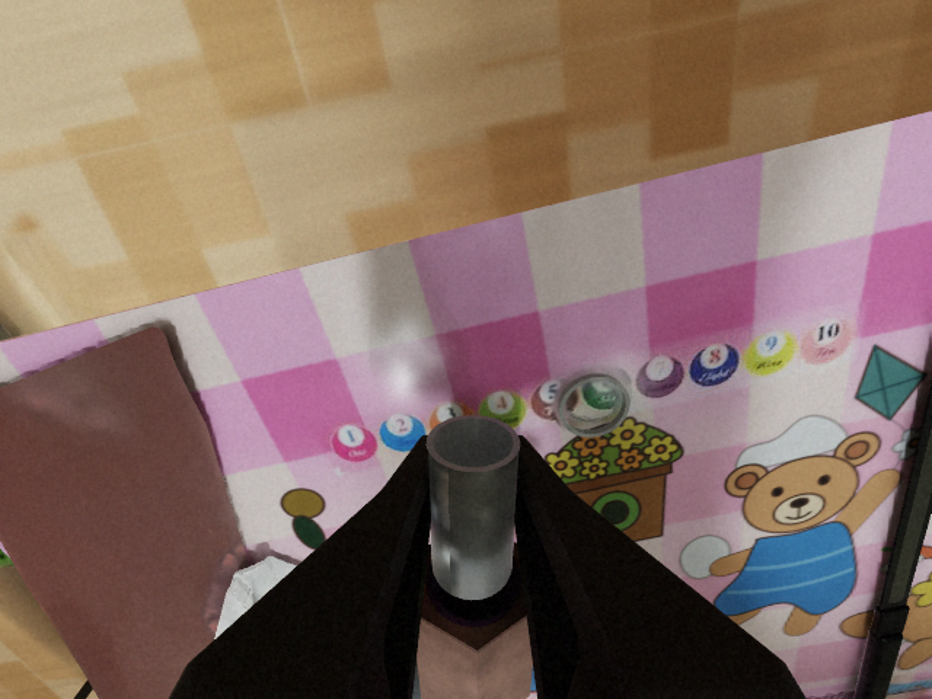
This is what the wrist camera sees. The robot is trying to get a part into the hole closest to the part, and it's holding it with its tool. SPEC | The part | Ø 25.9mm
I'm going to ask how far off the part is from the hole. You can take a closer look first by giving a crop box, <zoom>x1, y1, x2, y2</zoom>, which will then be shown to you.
<zoom>280, 379, 600, 699</zoom>
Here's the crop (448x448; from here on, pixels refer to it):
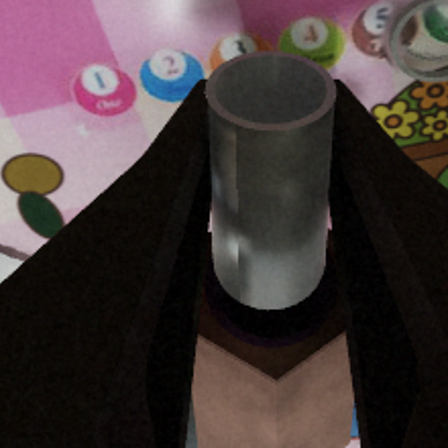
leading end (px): (269, 254)
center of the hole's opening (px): (271, 276)
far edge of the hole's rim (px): (270, 227)
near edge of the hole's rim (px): (271, 337)
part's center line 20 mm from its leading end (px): (269, 189)
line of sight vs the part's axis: 38 degrees
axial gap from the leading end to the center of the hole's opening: 0.34 cm
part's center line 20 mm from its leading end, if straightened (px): (268, 190)
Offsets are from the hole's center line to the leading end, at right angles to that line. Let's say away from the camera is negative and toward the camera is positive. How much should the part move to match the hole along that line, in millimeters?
+3.1 mm
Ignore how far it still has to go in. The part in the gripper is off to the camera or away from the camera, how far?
Away from the camera, 3.1 mm.
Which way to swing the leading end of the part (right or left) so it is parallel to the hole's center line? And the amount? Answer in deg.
1 degree right
